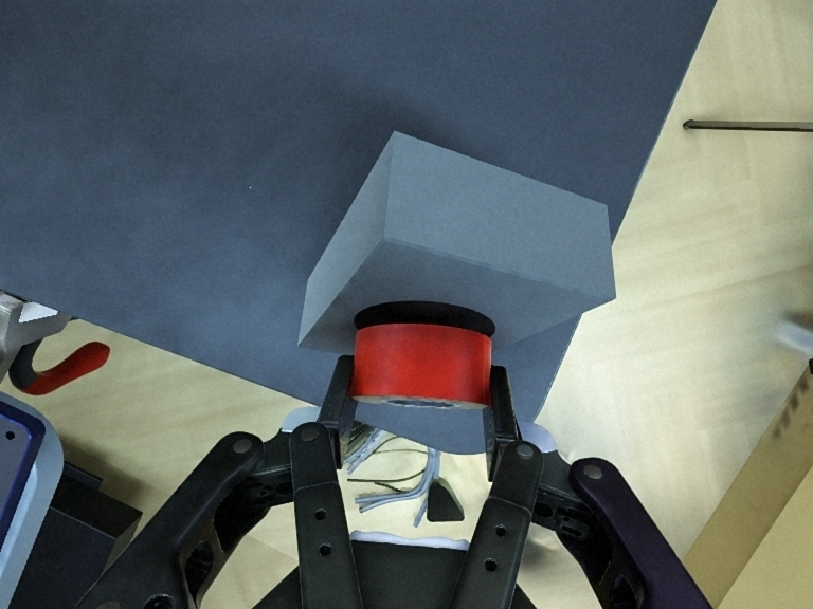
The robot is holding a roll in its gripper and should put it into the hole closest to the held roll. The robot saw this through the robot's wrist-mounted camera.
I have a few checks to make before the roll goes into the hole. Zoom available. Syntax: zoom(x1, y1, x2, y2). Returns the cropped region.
zoom(280, 200, 560, 480)
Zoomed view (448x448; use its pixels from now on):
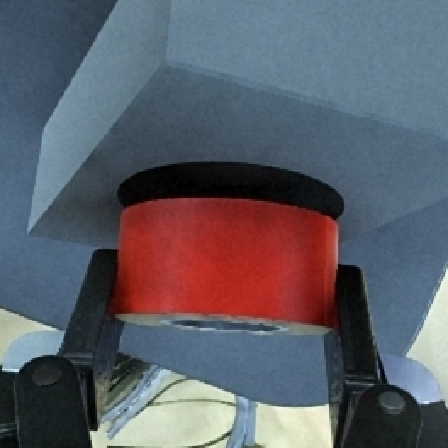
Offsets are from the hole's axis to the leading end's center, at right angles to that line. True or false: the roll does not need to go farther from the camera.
True
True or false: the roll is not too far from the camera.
False
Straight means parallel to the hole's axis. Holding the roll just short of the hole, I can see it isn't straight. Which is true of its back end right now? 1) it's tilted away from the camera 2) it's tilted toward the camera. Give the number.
1
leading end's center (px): [229, 222]
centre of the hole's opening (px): [230, 204]
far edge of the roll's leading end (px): [228, 241]
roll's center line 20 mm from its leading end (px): [224, 306]
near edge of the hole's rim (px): [232, 161]
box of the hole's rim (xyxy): [116, 161, 344, 237]
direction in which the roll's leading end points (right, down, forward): [0.06, -0.96, 0.27]
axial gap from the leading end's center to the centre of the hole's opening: 2.7 mm
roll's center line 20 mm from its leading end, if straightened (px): [224, 304]
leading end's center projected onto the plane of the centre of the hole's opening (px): [229, 211]
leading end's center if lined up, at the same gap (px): [229, 215]
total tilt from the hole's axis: 6°
